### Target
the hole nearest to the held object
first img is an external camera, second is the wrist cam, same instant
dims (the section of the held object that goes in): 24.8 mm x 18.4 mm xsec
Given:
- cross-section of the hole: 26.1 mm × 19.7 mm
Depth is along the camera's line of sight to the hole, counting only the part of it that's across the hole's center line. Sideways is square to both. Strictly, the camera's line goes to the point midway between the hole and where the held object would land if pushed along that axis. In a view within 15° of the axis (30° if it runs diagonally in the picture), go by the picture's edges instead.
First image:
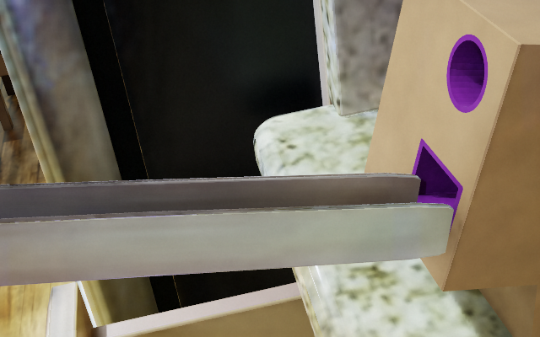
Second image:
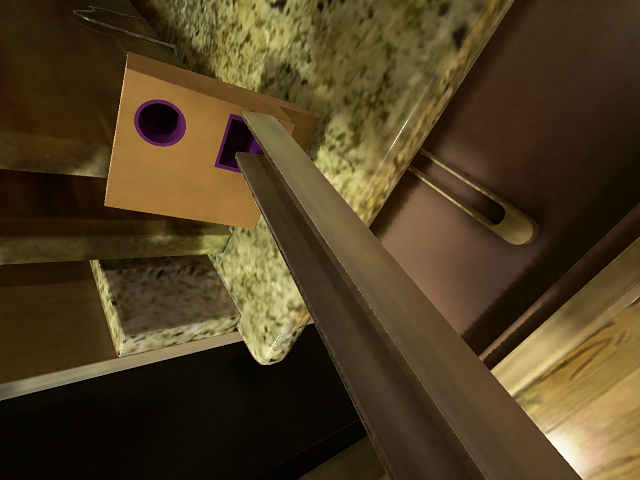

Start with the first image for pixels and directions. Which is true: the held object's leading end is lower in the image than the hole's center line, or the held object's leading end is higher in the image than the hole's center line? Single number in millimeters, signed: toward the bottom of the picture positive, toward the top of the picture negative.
6.8
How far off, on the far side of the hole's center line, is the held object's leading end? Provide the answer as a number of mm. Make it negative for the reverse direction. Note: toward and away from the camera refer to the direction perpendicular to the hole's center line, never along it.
-5.9
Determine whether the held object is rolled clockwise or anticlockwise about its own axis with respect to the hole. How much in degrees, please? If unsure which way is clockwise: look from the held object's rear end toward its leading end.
8° anticlockwise
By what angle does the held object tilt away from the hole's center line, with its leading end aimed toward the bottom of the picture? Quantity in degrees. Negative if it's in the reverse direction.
0
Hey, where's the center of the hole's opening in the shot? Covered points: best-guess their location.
[432, 191]
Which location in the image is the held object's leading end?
[431, 213]
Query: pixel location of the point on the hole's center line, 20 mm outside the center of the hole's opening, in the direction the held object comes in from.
[375, 193]
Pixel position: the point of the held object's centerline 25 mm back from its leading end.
[357, 216]
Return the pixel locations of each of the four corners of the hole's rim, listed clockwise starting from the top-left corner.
[423, 145], [458, 188], [442, 240], [409, 194]
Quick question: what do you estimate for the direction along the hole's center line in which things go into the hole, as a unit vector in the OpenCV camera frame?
[0.96, -0.02, 0.28]
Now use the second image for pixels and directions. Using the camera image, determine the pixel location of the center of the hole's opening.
[242, 146]
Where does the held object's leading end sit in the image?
[253, 135]
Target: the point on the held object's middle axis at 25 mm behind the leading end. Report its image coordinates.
[265, 154]
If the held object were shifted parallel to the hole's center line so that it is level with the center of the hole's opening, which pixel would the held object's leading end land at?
[251, 132]
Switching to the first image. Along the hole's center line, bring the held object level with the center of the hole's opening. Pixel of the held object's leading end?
[442, 212]
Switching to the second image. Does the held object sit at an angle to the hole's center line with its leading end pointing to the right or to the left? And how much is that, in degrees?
0°
